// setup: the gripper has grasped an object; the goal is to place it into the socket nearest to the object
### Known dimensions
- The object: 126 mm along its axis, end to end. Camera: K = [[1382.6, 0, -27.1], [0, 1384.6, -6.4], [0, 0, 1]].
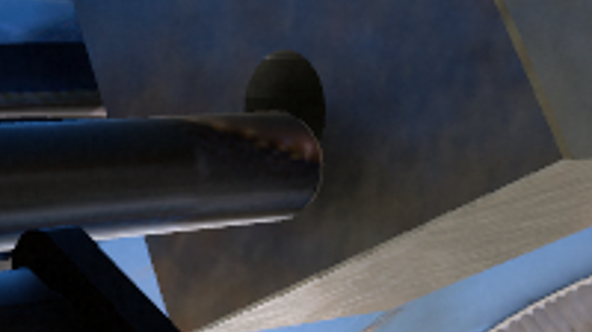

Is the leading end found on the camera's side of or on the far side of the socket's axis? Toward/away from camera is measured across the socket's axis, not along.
Camera's side

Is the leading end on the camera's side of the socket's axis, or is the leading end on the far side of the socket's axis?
Camera's side

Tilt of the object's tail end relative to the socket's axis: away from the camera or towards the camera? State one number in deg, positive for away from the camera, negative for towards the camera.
-0.1
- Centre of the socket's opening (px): (283, 108)
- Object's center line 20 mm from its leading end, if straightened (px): (142, 174)
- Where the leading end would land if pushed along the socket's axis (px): (307, 163)
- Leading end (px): (291, 164)
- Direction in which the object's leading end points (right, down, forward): [0.84, 0.03, 0.55]
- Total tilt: 0.5 degrees
